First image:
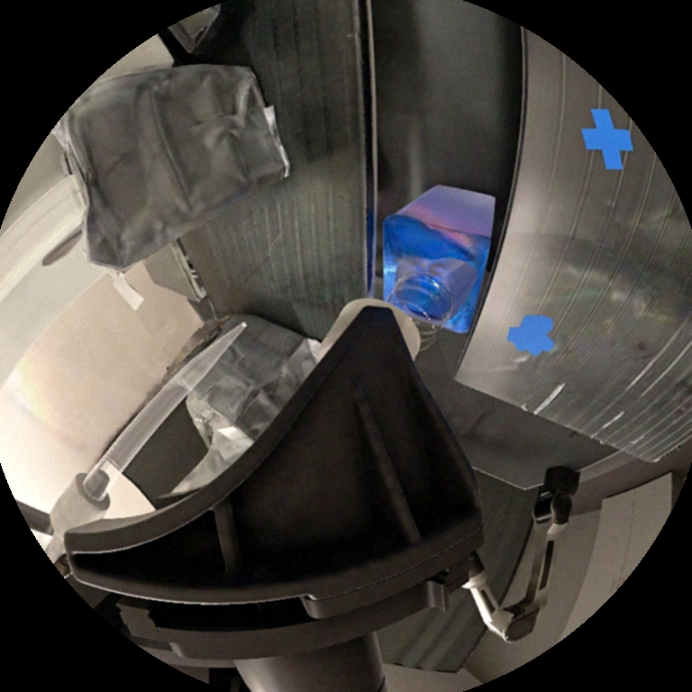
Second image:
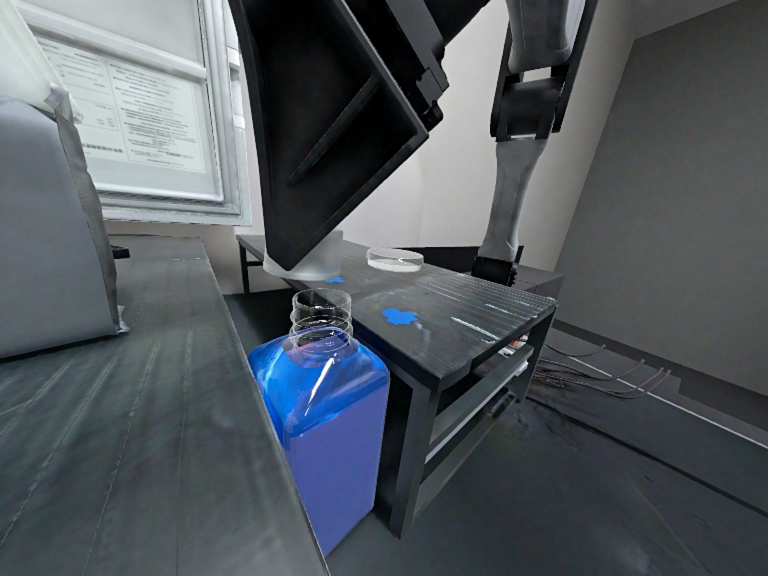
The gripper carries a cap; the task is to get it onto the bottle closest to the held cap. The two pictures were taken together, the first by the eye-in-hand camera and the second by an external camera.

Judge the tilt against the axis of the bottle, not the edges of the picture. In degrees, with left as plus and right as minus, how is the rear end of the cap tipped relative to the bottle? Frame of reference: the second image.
-5°

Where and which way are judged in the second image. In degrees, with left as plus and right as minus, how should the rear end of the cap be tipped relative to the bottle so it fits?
+5°

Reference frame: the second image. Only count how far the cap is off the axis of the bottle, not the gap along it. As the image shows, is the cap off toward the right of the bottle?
No
